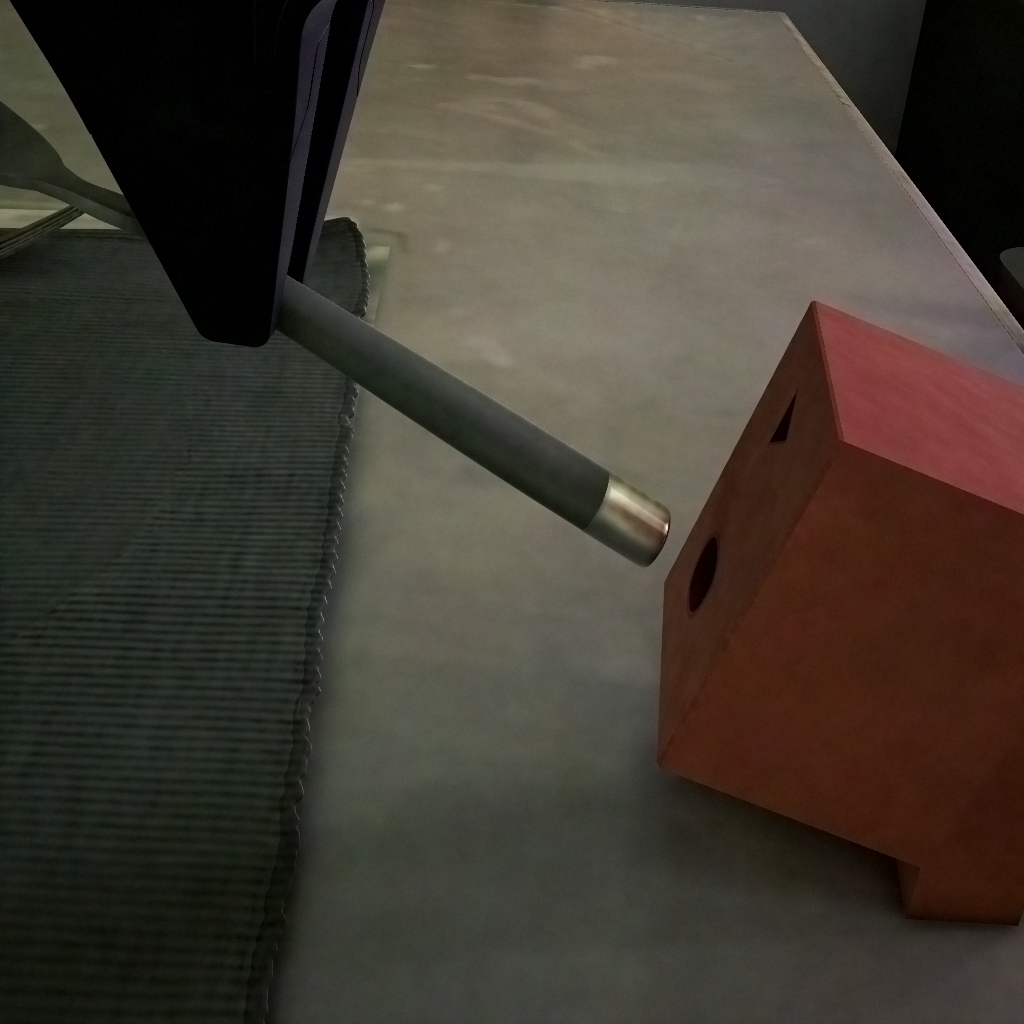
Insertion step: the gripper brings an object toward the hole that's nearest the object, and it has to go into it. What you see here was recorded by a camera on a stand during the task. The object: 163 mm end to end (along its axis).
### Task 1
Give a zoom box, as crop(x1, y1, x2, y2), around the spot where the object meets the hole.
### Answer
crop(260, 270, 800, 810)
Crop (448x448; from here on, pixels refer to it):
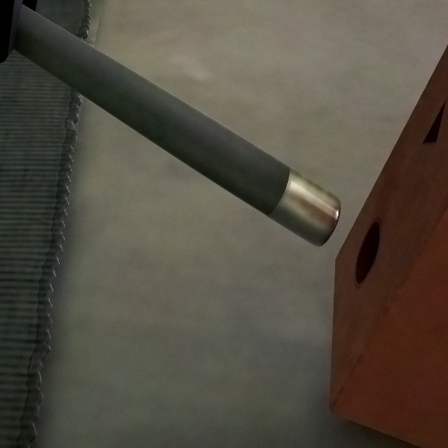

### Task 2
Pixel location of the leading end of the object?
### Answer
(330, 223)

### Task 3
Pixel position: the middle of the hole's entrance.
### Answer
(367, 252)

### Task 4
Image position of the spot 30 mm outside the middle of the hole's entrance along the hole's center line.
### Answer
(231, 199)

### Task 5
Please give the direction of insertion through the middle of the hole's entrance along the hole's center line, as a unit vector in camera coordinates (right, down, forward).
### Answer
[0.93, 0.37, 0.08]

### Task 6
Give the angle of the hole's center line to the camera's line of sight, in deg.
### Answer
77.6°

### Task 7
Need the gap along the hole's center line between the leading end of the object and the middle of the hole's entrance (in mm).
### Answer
10.1 mm

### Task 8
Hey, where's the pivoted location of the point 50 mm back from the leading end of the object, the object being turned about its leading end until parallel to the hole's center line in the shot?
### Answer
(97, 130)

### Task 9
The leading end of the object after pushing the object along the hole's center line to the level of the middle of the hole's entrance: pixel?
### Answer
(376, 241)

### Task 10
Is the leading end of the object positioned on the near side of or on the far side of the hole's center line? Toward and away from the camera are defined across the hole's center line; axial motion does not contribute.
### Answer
Near side

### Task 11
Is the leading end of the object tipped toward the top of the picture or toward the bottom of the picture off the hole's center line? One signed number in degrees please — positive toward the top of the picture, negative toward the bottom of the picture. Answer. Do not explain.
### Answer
-7.8

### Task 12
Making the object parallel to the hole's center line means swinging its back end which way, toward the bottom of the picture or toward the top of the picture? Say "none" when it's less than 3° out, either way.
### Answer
Down

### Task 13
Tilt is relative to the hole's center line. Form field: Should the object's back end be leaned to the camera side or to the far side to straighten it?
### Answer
The back end should be leaned 3.7° to the far side.
